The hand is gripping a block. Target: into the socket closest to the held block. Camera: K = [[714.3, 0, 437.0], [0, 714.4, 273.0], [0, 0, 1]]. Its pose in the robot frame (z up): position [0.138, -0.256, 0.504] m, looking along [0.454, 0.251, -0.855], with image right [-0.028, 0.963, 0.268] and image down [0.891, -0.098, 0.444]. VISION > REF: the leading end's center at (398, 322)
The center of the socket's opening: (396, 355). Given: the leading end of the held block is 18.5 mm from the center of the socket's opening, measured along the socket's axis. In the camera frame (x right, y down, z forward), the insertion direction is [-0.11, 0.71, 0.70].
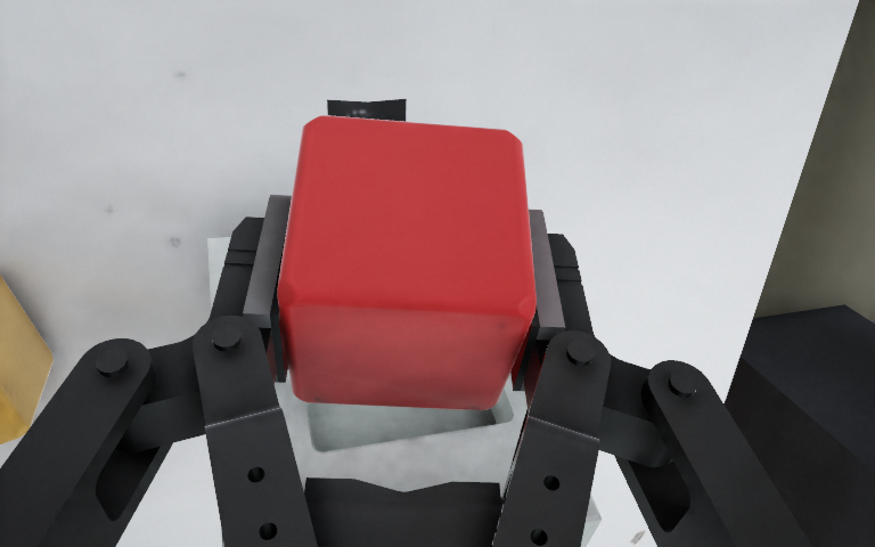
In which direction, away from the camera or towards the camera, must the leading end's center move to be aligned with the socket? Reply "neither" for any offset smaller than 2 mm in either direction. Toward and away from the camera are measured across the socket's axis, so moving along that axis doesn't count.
Away
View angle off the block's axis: 30°
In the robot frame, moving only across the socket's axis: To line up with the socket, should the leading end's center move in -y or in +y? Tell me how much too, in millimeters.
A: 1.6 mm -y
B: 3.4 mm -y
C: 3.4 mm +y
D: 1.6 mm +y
D
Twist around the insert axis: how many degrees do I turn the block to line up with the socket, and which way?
13°, counterclockwise
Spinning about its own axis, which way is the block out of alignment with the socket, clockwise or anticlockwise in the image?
It's out clockwise.
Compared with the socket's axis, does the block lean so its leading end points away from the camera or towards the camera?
Away
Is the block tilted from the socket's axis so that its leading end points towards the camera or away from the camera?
Away
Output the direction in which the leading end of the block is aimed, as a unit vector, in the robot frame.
[0.87, 0.05, -0.48]
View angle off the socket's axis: 39°
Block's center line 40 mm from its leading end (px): (409, 225)
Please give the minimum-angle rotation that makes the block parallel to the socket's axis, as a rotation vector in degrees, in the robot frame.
[-1, -11, -3]
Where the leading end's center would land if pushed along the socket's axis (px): (393, 367)
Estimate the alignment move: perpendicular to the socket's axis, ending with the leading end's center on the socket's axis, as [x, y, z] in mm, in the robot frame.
[-1.2, 1.6, -3.5]
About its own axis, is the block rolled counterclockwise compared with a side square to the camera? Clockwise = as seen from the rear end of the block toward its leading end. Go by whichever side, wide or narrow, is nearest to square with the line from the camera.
Yes
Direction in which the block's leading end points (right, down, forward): [-0.10, 0.56, 0.82]
